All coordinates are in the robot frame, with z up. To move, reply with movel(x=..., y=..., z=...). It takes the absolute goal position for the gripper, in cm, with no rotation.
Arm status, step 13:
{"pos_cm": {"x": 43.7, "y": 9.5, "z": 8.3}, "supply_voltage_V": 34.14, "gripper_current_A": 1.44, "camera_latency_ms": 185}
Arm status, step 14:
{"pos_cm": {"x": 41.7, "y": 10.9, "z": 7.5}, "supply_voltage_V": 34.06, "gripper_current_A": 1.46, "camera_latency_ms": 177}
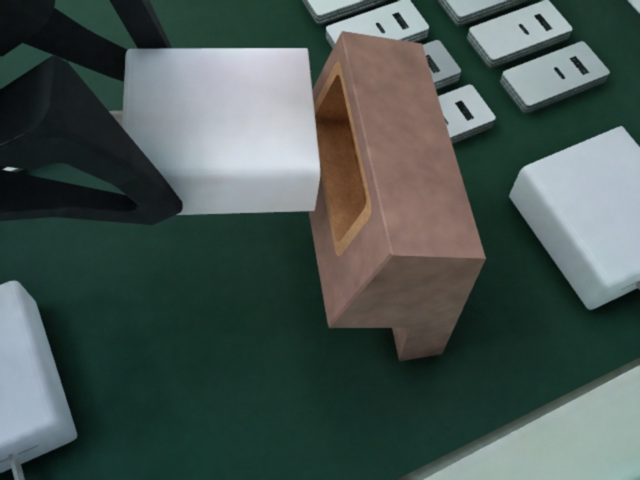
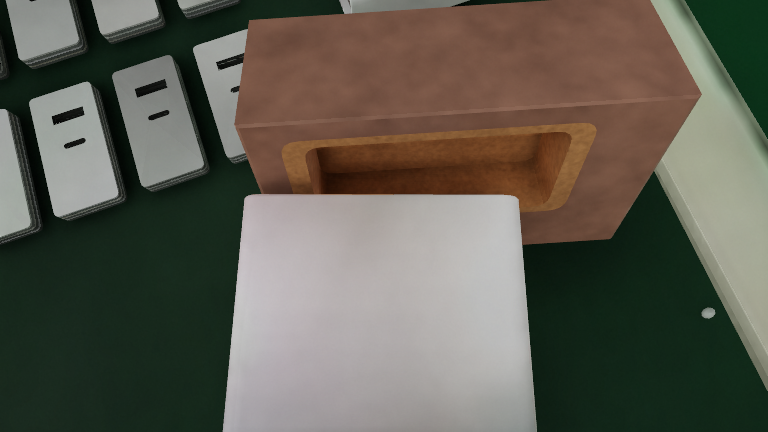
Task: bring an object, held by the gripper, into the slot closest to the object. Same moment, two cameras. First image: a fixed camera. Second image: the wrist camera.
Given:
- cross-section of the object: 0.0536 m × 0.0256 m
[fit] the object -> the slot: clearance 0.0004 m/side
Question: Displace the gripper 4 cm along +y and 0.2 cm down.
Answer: movel(x=41.7, y=14.9, z=7.3)
